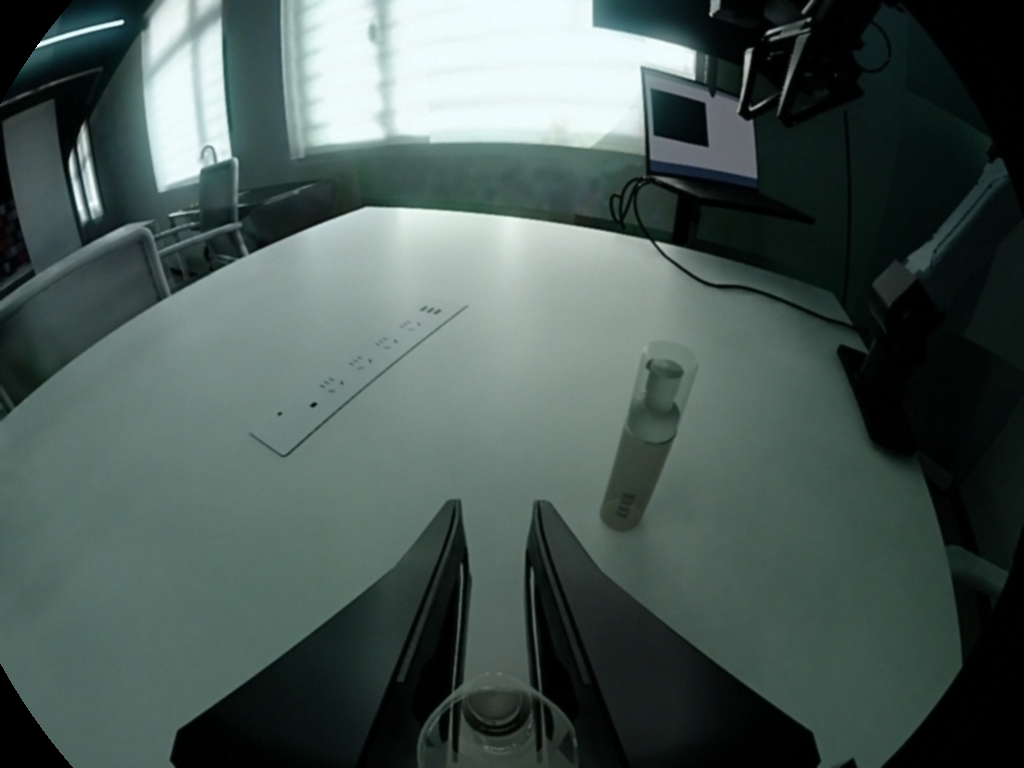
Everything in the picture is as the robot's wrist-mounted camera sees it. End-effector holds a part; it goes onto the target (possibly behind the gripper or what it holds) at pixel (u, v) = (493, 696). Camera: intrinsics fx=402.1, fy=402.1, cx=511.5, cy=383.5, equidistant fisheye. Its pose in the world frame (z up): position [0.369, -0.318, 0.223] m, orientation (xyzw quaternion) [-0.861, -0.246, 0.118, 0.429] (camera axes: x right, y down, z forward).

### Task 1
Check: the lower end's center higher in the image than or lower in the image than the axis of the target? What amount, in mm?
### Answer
lower, 7.1 mm

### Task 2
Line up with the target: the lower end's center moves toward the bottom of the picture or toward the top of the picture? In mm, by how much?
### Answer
up, 7.1 mm

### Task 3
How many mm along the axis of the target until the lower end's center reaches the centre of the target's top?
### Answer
Hard to tell from nearly end-on: roughly 2 to 14 mm. A side view would settle it.
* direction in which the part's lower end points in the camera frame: [-0.05, 0.63, 0.78]

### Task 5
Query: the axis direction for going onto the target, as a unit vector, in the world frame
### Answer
[0.00, 0.00, -1.00]
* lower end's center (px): (495, 719)
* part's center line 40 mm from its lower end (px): (498, 757)
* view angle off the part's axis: 8.8°

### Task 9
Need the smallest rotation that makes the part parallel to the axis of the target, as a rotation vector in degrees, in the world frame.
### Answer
[-10, -9, 0]

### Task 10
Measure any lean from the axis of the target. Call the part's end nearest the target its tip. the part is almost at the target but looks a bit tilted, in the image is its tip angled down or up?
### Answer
its tip is angled up.
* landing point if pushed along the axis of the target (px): (496, 721)

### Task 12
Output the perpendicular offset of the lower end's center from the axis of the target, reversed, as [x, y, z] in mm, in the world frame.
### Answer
[-4.4, 5.6, 0.0]

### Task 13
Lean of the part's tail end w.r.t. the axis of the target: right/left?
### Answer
right

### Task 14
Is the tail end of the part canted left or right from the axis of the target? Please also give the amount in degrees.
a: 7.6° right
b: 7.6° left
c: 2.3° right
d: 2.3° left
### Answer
c

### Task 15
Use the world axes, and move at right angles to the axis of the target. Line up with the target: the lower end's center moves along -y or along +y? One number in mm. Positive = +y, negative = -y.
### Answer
5.6
